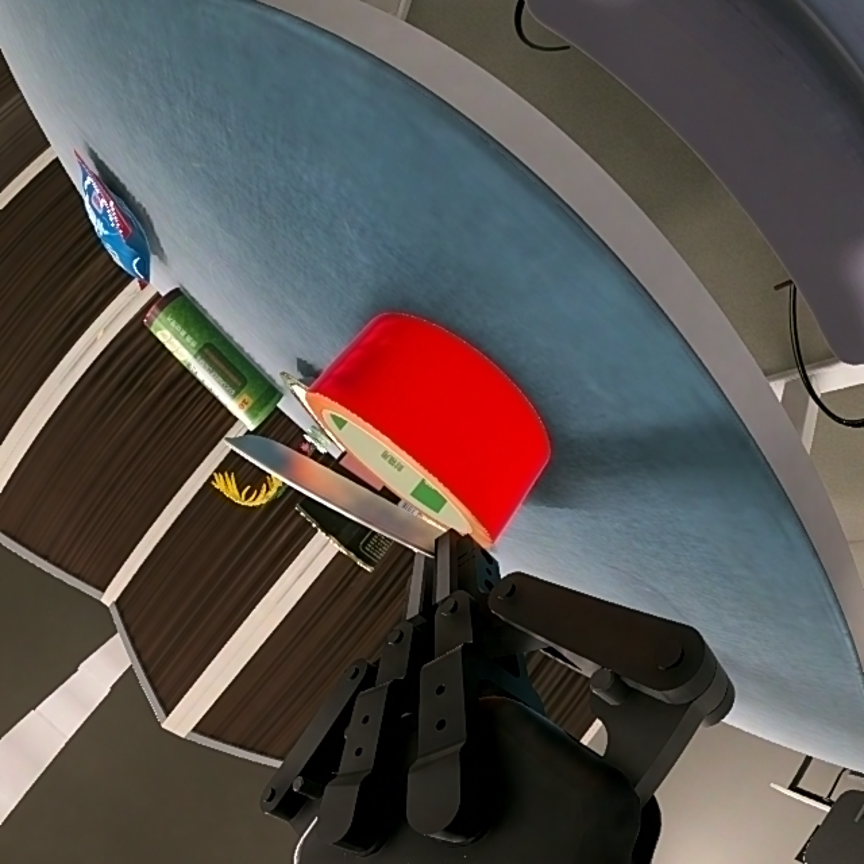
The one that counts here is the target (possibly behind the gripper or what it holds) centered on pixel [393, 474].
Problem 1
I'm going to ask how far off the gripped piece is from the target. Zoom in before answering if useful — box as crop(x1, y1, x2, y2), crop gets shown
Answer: crop(230, 270, 590, 630)
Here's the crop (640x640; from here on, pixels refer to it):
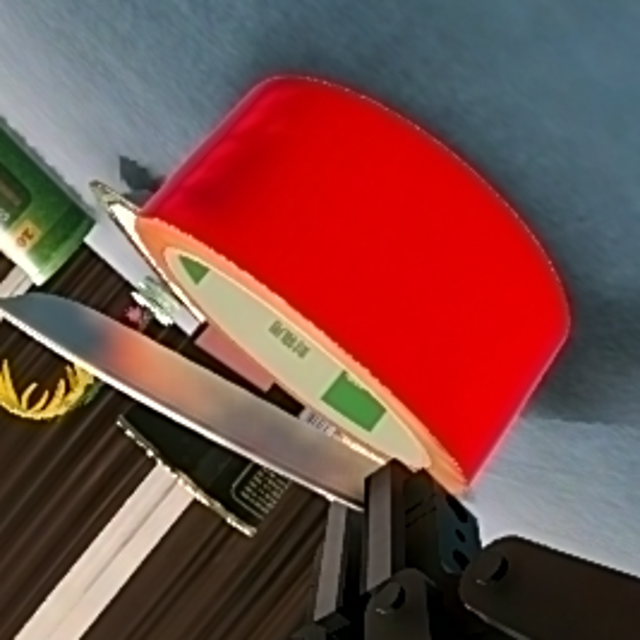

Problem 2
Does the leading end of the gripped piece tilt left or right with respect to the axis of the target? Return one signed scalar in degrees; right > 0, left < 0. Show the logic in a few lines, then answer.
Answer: Leading end at x=242, y=394
10 mm back along its center line: x=225, y=426
If it were straight, that would be at x=219, y=422
The difference has a component of 7.4 px right
At about 3.69 px/mm, that's 7.4 / 3.69 = 2.0 mm
Its rear end leans asin(2.0 / 10) = 12° that way, so its leading end points left
Final answer: -12

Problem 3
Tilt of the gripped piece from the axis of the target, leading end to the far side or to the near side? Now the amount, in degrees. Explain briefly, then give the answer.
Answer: If it were straight, the gripped piece would be seen about 86° from end-on
It's seen about 89° from end-on
Its rear end leans 89 - 86 = 3° to the far side, so its leading end points to the near side
Final answer: near side, 3°

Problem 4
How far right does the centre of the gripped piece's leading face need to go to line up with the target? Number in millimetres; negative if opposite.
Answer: 4.5
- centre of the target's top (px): x=291, y=363
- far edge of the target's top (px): x=273, y=381
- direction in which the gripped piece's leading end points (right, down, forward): [0.45, -0.86, 0.22]
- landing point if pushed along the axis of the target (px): x=268, y=364
